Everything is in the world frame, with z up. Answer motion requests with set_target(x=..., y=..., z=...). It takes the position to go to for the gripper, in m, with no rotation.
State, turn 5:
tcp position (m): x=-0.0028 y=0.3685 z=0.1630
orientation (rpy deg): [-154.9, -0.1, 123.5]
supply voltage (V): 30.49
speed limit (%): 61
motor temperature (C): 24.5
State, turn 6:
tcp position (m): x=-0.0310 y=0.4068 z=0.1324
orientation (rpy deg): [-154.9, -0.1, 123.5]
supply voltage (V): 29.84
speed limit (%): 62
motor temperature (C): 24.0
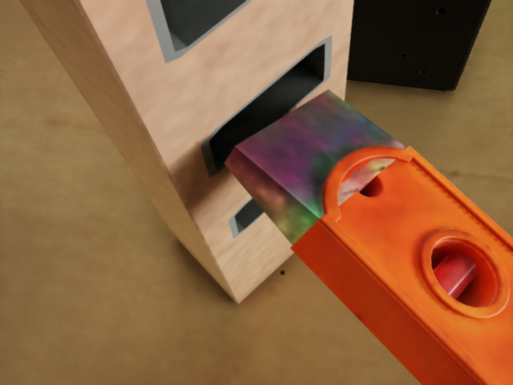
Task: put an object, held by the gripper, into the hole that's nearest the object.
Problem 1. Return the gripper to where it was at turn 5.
set_target(x=-0.0028, y=0.3685, z=0.1630)

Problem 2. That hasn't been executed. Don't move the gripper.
set_target(x=-0.0310, y=0.4068, z=0.1324)
